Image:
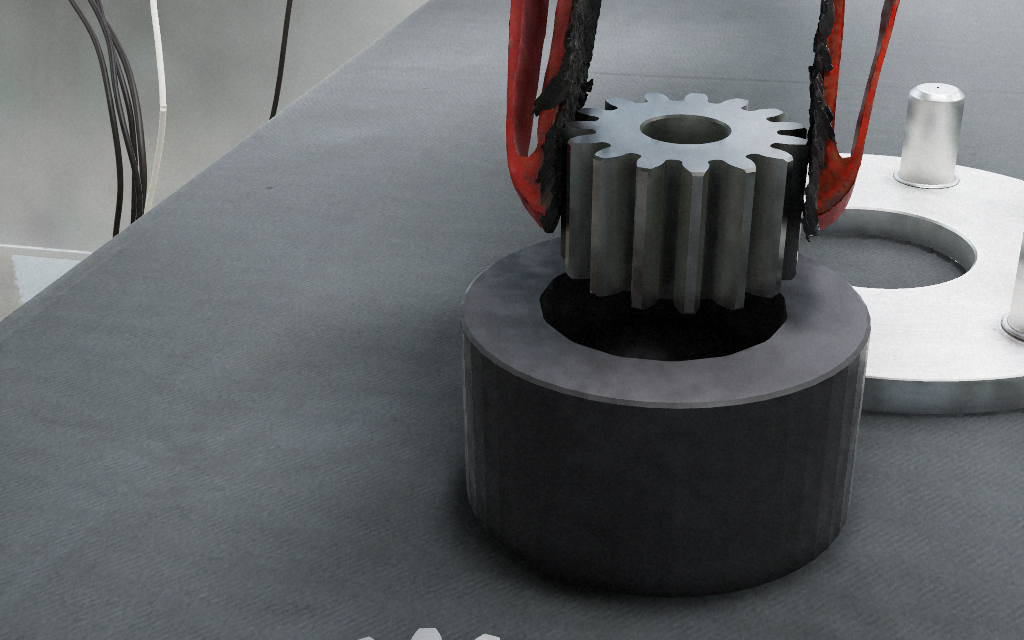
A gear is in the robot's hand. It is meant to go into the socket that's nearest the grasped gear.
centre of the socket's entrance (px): (662, 302)
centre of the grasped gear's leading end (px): (677, 261)
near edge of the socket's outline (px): (659, 361)
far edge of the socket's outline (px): (664, 253)
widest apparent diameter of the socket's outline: 248 px
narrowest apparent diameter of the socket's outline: 107 px
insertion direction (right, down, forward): [0.02, 0.89, 0.45]
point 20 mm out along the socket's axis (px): (666, 196)
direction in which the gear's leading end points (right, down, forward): [0.00, 0.89, 0.46]
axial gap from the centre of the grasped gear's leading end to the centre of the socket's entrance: 3.7 mm
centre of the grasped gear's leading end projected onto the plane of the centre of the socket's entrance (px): (676, 280)
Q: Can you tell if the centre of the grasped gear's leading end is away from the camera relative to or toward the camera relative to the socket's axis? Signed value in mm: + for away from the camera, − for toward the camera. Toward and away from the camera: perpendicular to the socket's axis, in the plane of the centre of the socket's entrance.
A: +9.8
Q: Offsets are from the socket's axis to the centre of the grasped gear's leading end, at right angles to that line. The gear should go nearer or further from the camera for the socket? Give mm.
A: Nearer, 9.8 mm.
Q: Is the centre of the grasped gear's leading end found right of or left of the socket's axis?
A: right
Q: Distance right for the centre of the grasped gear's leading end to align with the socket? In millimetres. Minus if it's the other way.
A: -2.4
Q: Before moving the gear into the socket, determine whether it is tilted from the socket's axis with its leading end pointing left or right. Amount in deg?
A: left, 1°
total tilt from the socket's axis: 1°
